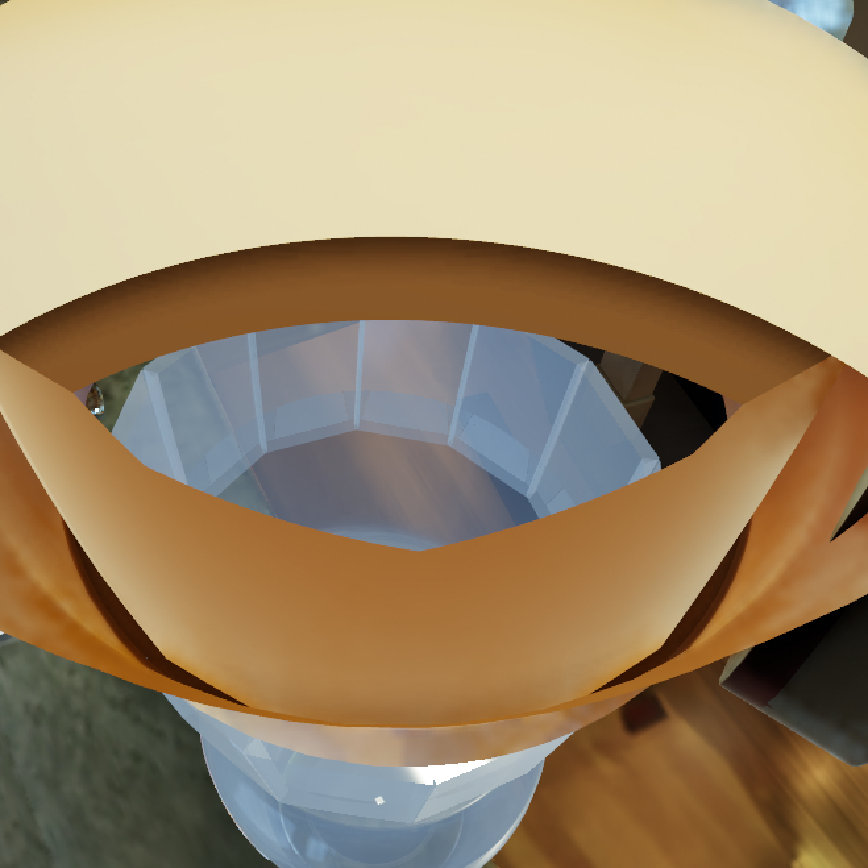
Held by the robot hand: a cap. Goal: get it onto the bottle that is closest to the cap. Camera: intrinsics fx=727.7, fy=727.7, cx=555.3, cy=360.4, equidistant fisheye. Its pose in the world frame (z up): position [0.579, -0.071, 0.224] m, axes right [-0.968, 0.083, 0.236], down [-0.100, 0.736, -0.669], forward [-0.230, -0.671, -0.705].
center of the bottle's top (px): (389, 476)
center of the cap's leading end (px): (406, 400)
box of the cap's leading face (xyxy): [59, 200, 754, 769]
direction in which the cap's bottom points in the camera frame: [-0.16, 0.70, 0.70]
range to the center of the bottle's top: 5.0 cm
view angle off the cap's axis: 41.4°
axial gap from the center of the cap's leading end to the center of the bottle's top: 6 mm
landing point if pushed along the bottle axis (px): (399, 457)

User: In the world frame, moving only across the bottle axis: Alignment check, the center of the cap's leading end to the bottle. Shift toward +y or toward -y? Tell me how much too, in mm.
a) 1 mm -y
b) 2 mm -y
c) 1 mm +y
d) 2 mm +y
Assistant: d

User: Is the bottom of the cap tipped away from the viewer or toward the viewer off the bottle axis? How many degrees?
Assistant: toward, 1.9°

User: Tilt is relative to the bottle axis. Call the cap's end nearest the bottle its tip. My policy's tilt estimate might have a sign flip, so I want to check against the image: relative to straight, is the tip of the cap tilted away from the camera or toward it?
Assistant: The tip is tilted toward the camera.

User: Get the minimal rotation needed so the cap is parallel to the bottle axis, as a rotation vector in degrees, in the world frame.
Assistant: [-2, -4, 0]

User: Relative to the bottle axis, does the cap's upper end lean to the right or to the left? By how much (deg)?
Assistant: left, 4.5°

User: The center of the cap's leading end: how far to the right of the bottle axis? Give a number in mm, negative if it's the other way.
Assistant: 1

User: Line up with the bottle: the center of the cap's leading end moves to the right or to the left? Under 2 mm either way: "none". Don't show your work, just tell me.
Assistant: none

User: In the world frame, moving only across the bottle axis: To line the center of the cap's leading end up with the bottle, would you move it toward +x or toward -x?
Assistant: +x

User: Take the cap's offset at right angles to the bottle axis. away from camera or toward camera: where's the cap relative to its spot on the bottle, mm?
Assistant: away from camera, 2 mm

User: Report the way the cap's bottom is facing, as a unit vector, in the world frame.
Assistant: [-0.08, 0.04, -1.00]
